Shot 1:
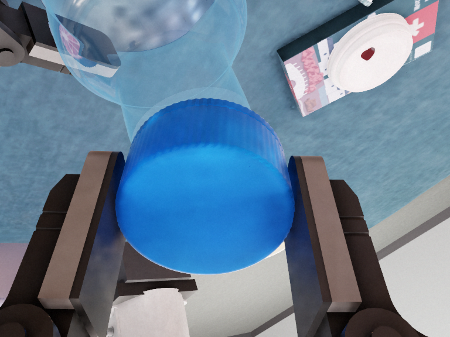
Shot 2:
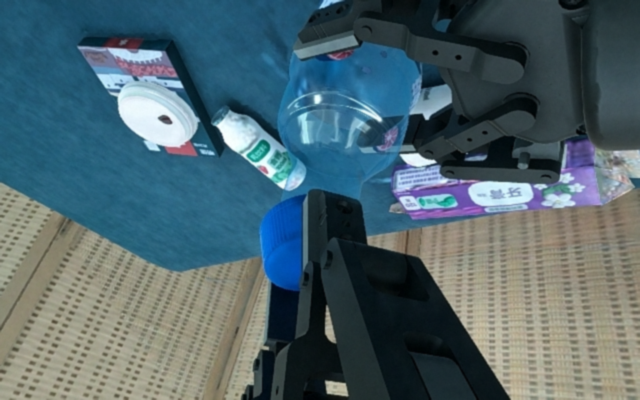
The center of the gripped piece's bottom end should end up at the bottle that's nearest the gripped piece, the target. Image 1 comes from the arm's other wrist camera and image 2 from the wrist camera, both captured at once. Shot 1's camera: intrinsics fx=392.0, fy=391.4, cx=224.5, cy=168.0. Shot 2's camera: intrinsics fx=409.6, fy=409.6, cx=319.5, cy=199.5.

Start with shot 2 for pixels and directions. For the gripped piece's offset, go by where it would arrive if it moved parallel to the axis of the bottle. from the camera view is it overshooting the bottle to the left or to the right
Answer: to the left

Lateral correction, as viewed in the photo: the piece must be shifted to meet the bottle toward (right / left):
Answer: Right

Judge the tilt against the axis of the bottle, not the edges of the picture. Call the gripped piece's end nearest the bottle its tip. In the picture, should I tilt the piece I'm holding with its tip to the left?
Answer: No

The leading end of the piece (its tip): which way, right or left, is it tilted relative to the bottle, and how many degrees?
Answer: Left, 21°

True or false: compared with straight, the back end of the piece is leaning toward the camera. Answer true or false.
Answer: true

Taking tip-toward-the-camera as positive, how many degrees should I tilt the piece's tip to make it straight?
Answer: 15 degrees
